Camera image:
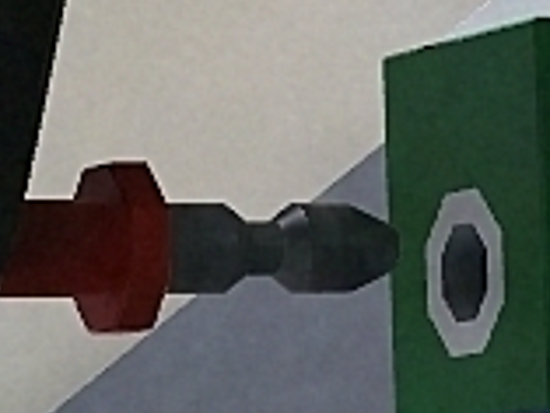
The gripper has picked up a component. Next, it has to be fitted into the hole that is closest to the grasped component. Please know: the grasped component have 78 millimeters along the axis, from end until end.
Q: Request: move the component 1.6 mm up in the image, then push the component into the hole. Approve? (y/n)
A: No. That move goes the wrong way. Shift the component 1.6 mm down in the image. Then push it straight in.
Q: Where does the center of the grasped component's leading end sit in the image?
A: (393, 248)
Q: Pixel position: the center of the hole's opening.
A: (465, 272)
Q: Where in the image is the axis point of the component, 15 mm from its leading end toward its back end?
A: (188, 248)
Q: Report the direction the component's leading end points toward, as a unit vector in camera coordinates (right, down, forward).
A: [0.91, 0.02, 0.41]
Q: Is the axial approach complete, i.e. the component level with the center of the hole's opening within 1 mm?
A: no
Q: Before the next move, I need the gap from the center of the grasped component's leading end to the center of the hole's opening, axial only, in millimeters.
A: 5.2 mm
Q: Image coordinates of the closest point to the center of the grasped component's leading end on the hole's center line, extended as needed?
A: (395, 271)
